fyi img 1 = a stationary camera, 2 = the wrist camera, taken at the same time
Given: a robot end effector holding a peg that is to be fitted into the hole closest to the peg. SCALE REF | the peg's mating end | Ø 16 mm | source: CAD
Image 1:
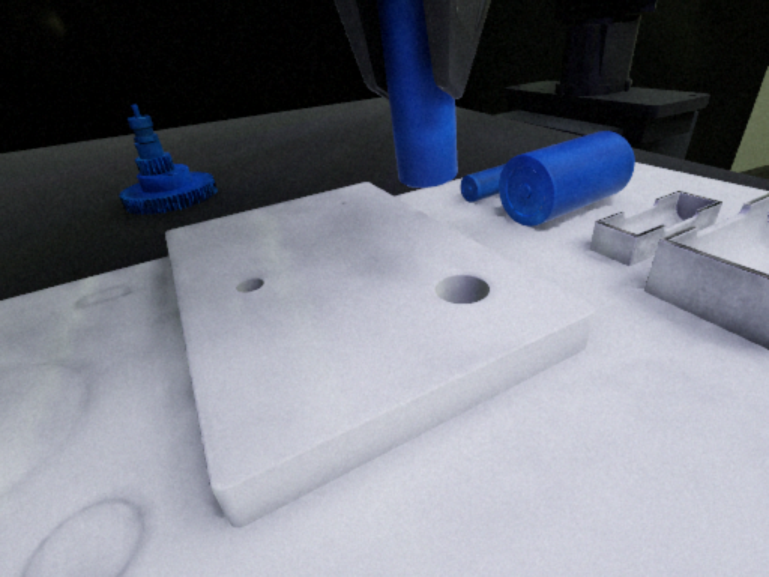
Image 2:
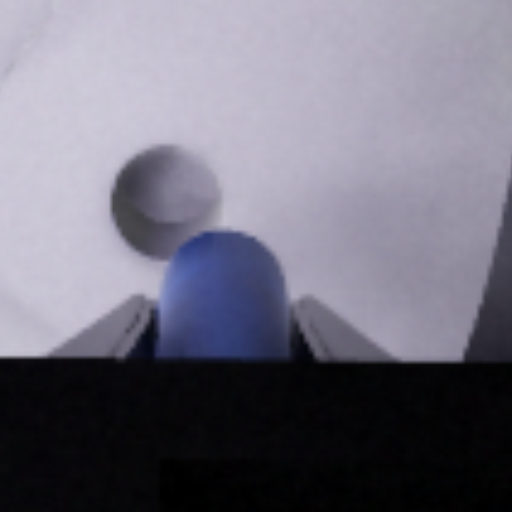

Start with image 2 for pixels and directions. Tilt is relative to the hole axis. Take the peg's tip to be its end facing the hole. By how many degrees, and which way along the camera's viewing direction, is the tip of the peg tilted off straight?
6° away from the camera
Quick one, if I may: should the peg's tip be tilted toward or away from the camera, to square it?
Toward
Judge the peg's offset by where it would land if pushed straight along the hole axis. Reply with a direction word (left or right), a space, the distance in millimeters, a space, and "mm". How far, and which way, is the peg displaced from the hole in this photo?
right 9 mm
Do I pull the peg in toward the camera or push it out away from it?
Push it out away from the camera, 4 mm.
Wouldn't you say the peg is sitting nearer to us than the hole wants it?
Yes
